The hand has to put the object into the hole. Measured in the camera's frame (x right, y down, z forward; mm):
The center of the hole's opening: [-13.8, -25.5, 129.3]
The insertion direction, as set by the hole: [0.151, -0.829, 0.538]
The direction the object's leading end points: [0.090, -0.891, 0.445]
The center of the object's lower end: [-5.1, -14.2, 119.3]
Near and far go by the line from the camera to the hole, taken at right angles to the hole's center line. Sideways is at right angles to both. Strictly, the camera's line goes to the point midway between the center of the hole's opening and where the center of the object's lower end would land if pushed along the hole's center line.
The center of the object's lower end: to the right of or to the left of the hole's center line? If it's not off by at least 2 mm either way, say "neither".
right

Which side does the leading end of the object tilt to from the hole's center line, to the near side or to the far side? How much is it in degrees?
6° to the near side

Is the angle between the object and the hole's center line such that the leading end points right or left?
left

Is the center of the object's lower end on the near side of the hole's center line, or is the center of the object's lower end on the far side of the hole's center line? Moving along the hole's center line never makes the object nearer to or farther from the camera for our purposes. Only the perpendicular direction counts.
near side
